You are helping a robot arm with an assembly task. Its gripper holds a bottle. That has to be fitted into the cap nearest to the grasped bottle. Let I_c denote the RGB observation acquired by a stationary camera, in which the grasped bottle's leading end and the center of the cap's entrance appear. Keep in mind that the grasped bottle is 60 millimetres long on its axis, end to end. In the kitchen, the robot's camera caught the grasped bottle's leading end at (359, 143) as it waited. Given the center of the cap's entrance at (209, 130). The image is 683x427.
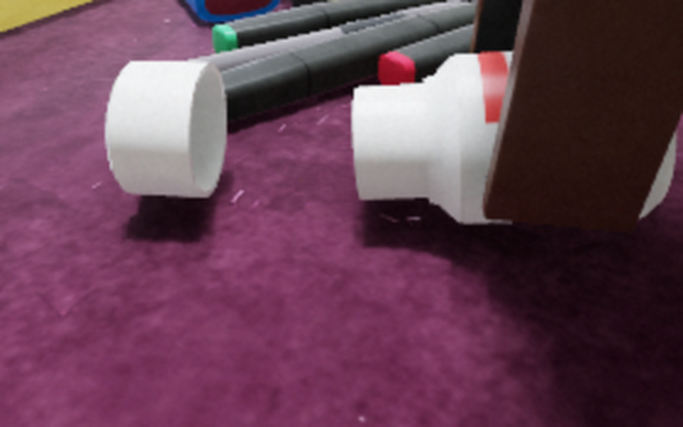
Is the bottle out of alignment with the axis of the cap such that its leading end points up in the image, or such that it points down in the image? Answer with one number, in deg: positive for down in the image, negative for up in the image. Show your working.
Leading end at (359, 143)
20 mm back along its center line: (450, 139)
If it were straight, that would be at (450, 147)
The difference has a component of 7.9 px up in the image
At about 4.59 px/mm, that's 7.9 / 4.59 = 1.7 mm
Its back end leans asin(1.7 / 20) = 5° that way, so its leading end points down in the image
=> 5
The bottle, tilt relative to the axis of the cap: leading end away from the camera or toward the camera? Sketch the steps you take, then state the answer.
If it were straight, the bottle would be seen about 87° from end-on
It's seen about 84° from end-on
Its back end leans 87 - 84 = 3° toward the camera, so its leading end points away from the camera
=> Away
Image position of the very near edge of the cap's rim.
(190, 129)
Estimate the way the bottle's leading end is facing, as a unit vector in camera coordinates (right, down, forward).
[-0.99, 0.04, 0.15]
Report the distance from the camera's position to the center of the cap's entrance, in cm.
14.5 cm
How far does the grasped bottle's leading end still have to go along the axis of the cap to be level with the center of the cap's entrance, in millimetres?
33.9 mm
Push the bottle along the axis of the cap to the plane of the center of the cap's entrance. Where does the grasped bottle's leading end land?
(210, 137)
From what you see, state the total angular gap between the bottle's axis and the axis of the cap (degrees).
6°
